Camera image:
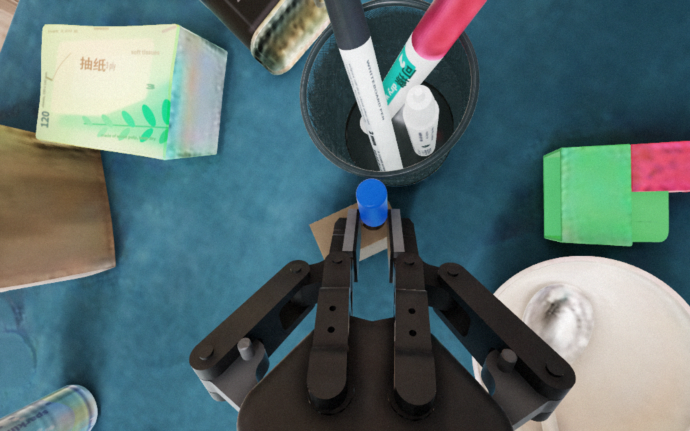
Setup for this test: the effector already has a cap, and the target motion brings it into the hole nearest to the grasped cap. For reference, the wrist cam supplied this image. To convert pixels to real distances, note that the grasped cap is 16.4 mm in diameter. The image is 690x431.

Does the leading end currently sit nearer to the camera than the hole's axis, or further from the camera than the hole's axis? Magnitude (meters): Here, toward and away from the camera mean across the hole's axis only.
0.0055 m nearer
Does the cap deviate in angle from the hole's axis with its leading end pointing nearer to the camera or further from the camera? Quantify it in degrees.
5° further
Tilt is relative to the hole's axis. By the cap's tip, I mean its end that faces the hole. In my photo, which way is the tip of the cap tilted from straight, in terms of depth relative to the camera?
Away from the camera
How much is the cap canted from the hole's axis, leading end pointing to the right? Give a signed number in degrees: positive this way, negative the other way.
1
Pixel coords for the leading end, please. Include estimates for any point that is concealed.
(373, 213)
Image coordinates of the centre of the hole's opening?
(373, 217)
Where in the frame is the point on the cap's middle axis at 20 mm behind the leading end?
(372, 204)
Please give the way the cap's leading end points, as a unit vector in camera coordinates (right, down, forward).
[0.11, 0.22, 0.97]
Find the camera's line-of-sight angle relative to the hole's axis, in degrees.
17
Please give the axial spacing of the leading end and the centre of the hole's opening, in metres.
0.0269
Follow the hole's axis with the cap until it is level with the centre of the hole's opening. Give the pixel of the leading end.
(374, 225)
